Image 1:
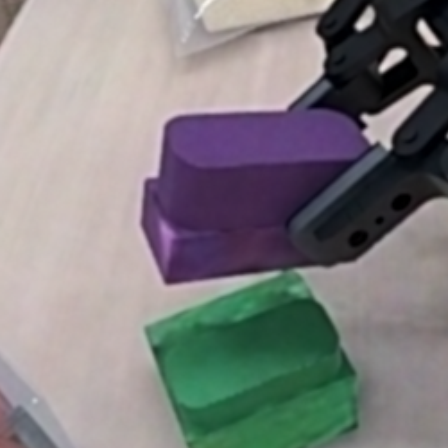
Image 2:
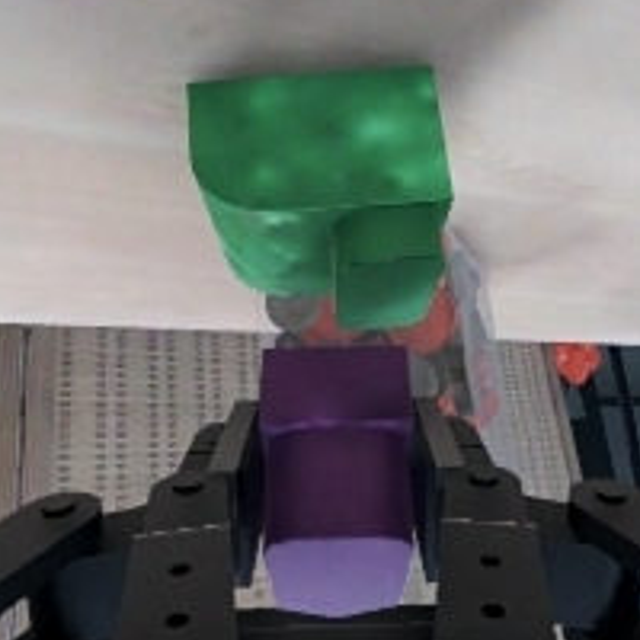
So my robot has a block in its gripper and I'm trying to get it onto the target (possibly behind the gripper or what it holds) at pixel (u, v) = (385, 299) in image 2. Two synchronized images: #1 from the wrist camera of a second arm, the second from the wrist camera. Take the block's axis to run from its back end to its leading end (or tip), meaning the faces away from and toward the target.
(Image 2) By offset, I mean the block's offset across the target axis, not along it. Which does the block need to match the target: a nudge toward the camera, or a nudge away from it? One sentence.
It needs a nudge away from the camera.
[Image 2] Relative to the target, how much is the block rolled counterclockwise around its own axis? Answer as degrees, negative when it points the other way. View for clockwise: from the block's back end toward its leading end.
0
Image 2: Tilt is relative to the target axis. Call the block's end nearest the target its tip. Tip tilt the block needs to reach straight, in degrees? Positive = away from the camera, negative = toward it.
-19°
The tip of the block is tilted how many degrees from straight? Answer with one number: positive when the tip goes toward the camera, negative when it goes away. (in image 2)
-19°
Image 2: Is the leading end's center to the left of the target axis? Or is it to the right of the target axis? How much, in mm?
16 mm left
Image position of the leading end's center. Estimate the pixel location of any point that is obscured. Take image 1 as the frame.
(249, 242)
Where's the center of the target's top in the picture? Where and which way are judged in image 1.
(250, 350)
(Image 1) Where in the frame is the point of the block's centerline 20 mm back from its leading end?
(259, 189)
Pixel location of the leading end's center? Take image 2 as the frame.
(336, 416)
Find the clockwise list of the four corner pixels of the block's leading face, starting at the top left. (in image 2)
(261, 347), (408, 343), (391, 468), (282, 470)
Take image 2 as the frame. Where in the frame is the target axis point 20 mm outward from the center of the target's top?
(394, 371)
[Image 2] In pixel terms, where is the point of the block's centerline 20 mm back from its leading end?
(337, 496)
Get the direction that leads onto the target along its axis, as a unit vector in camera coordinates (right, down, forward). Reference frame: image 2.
[-0.10, -0.94, 0.33]
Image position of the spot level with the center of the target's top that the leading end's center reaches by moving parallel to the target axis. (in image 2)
(324, 292)
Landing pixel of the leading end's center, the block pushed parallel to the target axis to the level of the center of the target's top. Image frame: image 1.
(260, 303)
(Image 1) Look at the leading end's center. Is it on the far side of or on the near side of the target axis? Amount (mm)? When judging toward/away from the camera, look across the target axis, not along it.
18 mm to the far side
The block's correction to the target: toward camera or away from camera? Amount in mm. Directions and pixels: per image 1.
Toward camera, 18 mm.
